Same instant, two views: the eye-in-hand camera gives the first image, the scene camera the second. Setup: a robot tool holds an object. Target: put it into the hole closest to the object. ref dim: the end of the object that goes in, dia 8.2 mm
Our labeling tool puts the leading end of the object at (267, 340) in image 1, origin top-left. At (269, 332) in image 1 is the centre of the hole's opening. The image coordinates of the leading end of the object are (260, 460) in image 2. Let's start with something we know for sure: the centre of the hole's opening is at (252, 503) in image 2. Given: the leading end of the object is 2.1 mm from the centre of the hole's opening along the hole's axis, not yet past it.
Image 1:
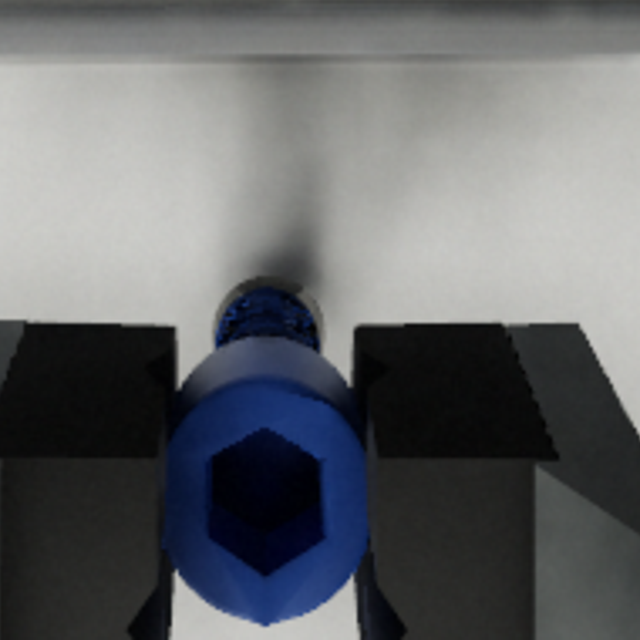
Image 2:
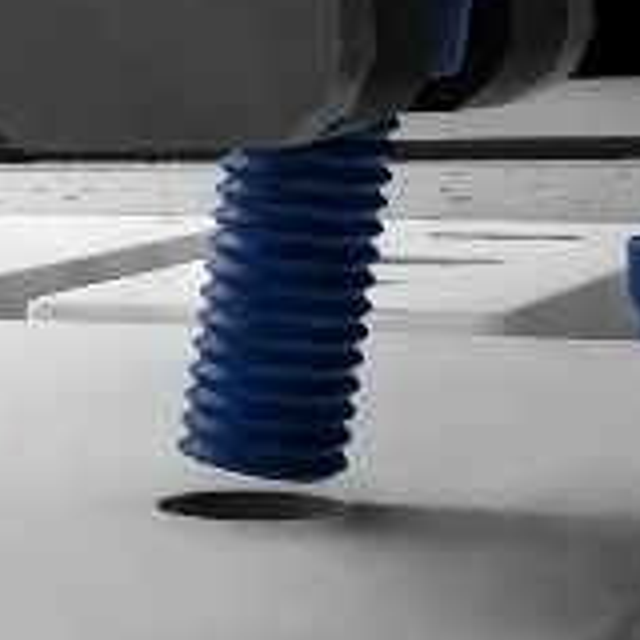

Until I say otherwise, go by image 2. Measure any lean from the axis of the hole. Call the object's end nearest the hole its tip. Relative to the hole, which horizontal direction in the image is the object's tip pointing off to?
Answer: Left

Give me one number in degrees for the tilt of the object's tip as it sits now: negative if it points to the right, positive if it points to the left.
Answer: +11°

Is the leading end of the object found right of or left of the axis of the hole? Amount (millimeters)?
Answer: Right, 0.5 mm

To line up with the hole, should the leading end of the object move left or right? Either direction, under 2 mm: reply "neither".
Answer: neither

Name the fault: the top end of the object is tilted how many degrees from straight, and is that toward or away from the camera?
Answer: 4 degrees toward the camera

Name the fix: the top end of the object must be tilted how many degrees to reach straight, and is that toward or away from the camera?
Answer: 4 degrees away from the camera
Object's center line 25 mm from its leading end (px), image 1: (265, 474)
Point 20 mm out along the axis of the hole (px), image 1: (268, 492)
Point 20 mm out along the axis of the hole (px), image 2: (236, 97)
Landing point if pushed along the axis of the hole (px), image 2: (262, 503)
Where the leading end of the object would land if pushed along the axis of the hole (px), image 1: (267, 327)
